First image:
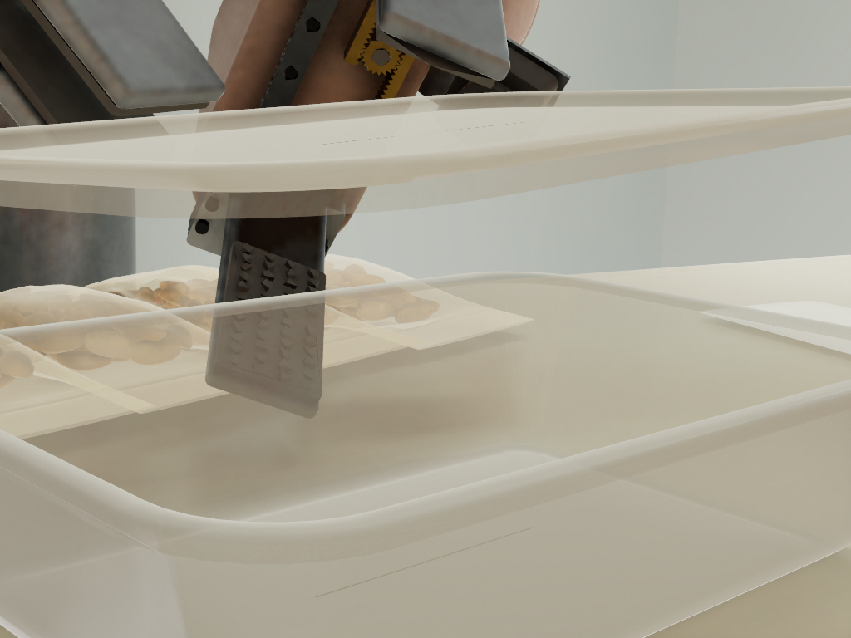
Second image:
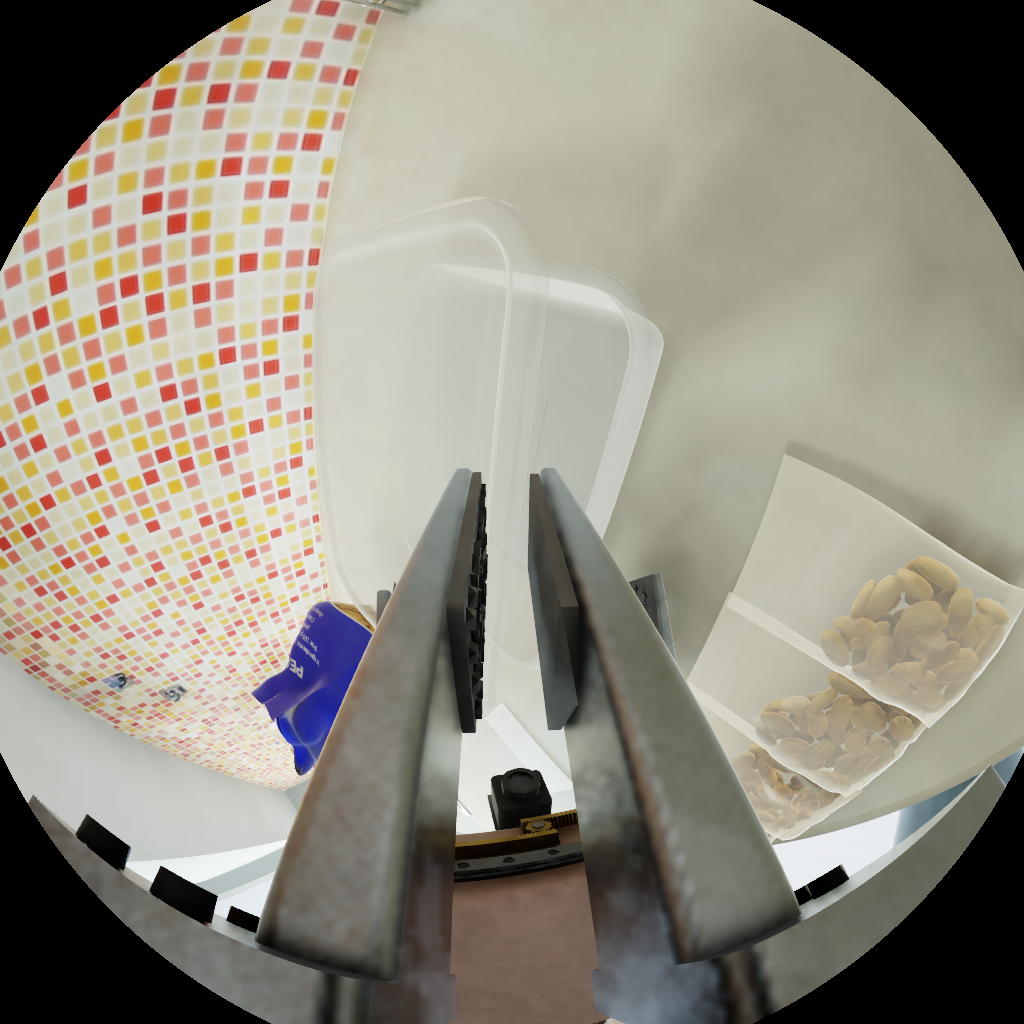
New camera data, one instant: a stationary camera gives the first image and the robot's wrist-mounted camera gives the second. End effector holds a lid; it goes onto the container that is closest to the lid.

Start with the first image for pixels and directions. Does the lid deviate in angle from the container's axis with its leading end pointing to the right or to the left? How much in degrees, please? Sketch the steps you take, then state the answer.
Leading end at (427, 142)
10 mm back along its center line: (425, 79)
If it were straight, that would be at (429, 79)
The difference has a component of 4.6 px to the left
At about 6.28 px/mm, that's 4.6 / 6.28 = 0.7 mm
Its rear end leans asin(0.7 / 10) = 4° that way, so its leading end points to the right
Final answer: Right, 4 deg
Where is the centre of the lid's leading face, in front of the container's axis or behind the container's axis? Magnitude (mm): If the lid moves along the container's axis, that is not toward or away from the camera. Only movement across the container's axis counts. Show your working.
The first image: leading end at (427, 142), container at (440, 351)
The second image: leading end at (388, 480), container at (472, 476)
Let g be the gap along the axis, d the offset away from the first image's camera, and s the offset to the right in the first image
s ≈ -3.4 mm
In the first image it looks 33.4 mm out along the axis: 0.98 g + 0.22 d = 33.4
In the second image it looks -8.1 mm across the axis (down is positive): 0.99 d + 0.13 s = -8.1
Solving: g = 35.8 mm, d = -7.7 mm
Final answer: In front, 7.7 mm
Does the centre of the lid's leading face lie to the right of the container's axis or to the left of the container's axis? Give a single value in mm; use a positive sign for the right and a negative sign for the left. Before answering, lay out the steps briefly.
Leading end at (427, 142), container at (440, 351)
Gap along the axis ≈ 36.0 mm
Pushed straight on, it lands at (420, 360)
Its miss has a component of 20.3 px to the left
Scale that way ≈ 5.92 px/mm
Offset = 20.3 / 5.92 = 3.4 mm
Final answer: -3.4
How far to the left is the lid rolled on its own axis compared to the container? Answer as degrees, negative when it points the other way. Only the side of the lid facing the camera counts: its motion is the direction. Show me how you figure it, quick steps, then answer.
Across its leading end, its midline runs from (188, 138) to (772, 148)
Matched to the container, that would run from (216, 136) to (746, 152)
So it's rolled about 6° to the right
Final answer: -6
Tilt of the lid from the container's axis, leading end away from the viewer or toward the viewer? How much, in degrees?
0 deg
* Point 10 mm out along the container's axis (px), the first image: (442, 294)
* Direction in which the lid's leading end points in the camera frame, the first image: [0.04, 0.98, 0.20]
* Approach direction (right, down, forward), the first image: [-0.03, 0.98, 0.20]
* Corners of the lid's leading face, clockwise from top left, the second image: (324, 247), (561, 186), (491, 731), (344, 583)
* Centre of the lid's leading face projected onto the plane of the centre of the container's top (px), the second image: (469, 455)
